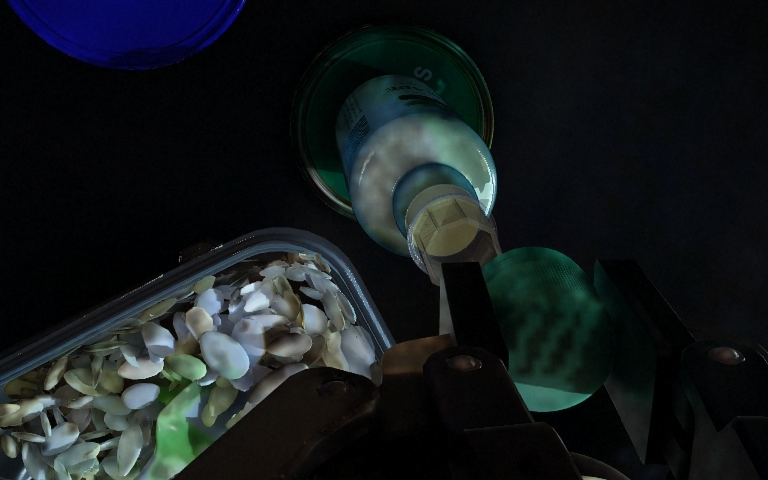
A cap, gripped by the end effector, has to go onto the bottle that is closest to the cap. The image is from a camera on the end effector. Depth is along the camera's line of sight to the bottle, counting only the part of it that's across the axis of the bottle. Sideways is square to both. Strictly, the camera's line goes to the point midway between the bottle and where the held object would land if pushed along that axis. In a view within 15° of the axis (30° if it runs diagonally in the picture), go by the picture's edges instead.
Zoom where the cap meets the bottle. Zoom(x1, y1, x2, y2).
zoom(370, 120, 730, 480)
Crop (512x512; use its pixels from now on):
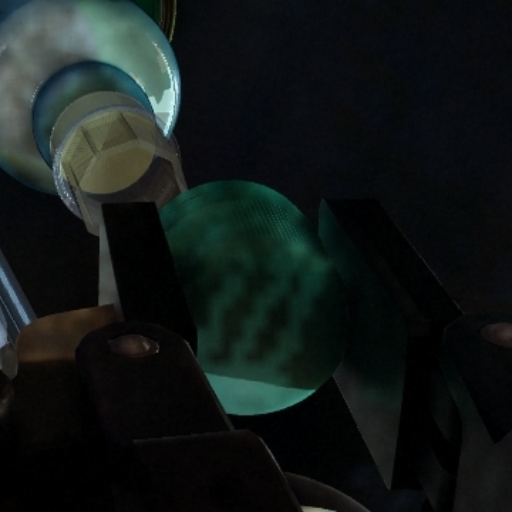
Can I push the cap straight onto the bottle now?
Not yet. Swing the cap's rear end 5.1° right, pivoting on its leading end. Shift the cap 7 mm left and 4 mm farther from the camera. Then guide it straight on.
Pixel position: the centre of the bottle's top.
[132, 194]
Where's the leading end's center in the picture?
[225, 261]
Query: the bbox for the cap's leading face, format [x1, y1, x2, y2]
[137, 179, 313, 340]
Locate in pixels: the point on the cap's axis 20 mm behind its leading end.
[253, 329]
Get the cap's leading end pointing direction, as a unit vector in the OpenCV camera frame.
[-0.03, -0.36, 0.93]
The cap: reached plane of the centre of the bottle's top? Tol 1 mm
no
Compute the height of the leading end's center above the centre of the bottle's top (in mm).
47 mm
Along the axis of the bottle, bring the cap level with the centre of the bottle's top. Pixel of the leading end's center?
[155, 156]
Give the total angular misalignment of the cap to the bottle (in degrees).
5.1°
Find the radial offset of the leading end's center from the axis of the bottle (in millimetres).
8 mm
